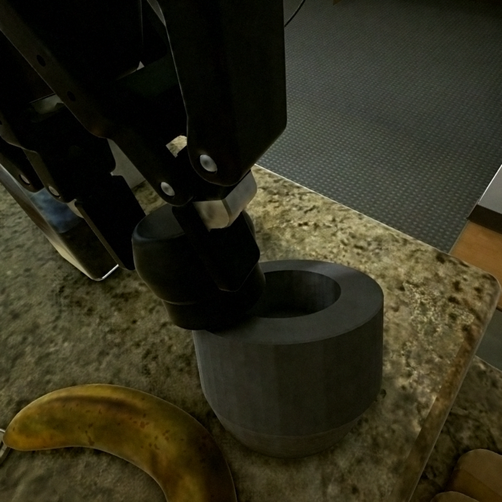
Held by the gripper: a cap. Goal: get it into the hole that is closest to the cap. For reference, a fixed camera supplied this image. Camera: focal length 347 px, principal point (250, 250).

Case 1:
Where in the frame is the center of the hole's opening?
(283, 290)
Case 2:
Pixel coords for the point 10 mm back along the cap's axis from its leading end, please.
(209, 276)
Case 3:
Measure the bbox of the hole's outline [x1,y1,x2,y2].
[227, 270, 341, 318]
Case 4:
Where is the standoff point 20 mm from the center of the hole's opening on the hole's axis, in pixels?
(280, 253)
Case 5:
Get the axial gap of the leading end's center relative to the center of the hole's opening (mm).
7.6
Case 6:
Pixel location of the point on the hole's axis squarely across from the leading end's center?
(281, 276)
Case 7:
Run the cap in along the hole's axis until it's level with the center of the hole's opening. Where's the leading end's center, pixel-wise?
(218, 307)
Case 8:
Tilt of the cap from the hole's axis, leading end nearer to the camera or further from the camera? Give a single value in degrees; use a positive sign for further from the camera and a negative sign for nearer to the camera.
13
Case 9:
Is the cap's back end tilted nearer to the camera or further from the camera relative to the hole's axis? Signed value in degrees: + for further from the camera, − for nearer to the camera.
-13
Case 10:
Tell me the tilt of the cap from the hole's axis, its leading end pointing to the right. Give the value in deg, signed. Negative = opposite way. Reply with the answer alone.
11
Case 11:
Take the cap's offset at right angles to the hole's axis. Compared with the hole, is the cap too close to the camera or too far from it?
Too close
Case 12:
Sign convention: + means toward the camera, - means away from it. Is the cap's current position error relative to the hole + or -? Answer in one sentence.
The error is +.
